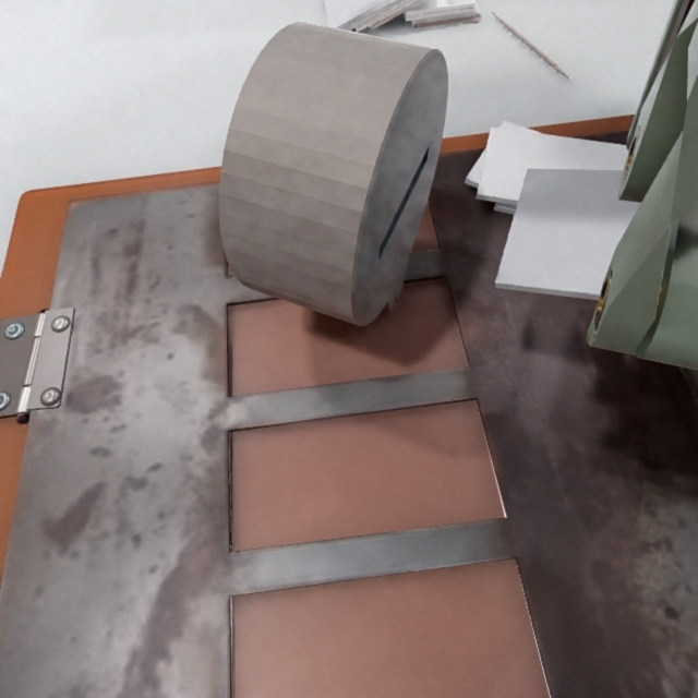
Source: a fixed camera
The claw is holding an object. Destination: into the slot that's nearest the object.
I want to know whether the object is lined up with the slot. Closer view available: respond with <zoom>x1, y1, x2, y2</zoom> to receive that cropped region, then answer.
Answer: <zoom>330, 0, 680, 350</zoom>
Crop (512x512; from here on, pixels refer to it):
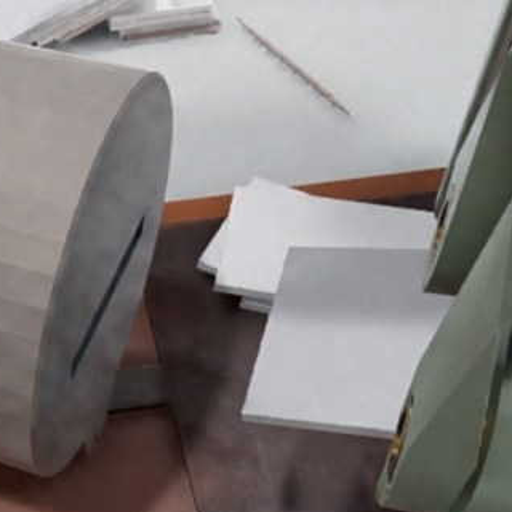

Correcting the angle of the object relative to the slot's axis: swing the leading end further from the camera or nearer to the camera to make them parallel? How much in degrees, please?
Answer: 10 degrees nearer

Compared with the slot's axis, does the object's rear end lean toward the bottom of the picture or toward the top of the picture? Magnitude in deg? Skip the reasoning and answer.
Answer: 11 degrees up

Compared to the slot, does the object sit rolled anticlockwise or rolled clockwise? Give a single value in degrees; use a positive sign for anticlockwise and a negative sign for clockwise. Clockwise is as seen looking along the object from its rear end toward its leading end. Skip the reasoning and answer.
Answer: 6

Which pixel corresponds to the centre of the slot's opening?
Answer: (109, 293)

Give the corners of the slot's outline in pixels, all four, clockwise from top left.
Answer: (144, 213), (142, 232), (71, 380), (71, 363)

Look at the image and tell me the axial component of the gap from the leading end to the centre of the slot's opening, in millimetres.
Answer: 28.1

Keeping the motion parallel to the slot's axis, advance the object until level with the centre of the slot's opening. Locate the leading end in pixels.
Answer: (109, 287)

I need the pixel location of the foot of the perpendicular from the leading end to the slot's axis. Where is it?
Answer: (264, 336)
